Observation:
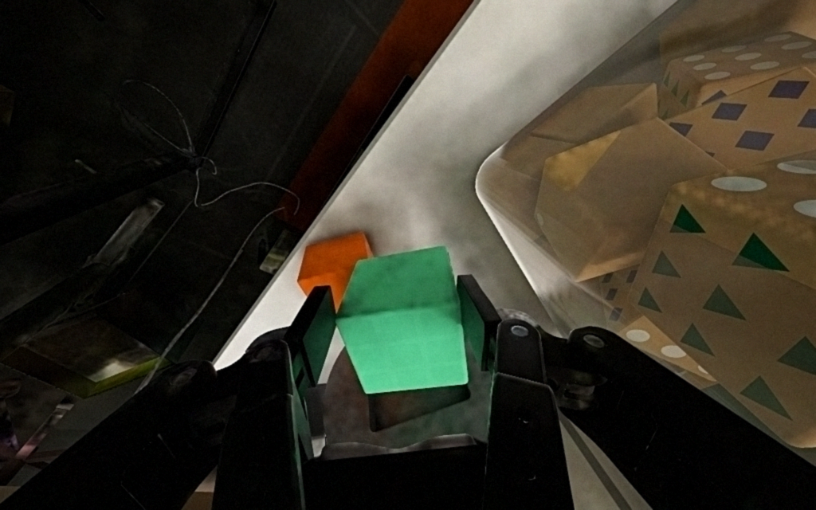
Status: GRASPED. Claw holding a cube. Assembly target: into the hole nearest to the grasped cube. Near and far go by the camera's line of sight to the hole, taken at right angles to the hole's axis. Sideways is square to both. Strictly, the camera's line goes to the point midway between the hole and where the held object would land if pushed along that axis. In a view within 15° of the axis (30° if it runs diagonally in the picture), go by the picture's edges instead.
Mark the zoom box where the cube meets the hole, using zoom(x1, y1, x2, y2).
zoom(310, 210, 600, 500)
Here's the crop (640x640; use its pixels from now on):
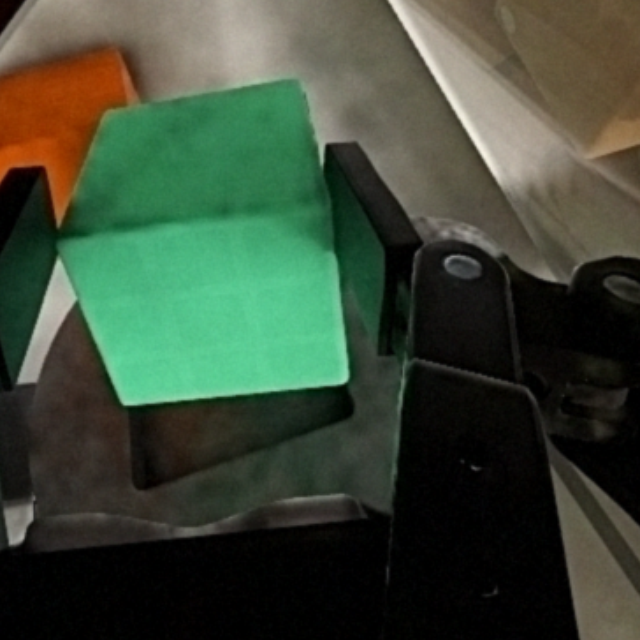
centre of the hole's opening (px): [223, 353]
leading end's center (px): [232, 309]
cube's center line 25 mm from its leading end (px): [214, 249]
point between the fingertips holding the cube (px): [188, 182]
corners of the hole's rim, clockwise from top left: [122, 307], [291, 247], [359, 414], [131, 495]
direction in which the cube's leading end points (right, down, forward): [0.21, 0.85, 0.48]
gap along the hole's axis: 17.7 mm
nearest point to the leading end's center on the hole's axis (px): [208, 321]
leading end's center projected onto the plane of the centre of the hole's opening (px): [246, 341]
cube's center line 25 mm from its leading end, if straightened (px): [209, 256]
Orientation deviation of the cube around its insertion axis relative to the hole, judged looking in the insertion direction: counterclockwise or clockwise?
clockwise
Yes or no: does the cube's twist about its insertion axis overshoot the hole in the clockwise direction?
Yes
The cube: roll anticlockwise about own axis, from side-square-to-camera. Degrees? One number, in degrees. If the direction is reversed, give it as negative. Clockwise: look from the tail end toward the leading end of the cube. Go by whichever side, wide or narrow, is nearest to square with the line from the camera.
-14
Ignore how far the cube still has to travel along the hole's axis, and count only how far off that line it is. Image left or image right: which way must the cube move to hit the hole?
Image left
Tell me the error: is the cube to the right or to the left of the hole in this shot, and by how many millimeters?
To the right, 7.9 millimeters
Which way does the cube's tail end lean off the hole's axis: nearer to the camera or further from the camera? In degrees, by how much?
4° further
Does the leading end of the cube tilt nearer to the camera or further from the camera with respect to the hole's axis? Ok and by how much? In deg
4° nearer
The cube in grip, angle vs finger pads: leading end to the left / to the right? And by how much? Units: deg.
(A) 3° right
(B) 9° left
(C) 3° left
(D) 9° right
D
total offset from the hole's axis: 7.9 mm
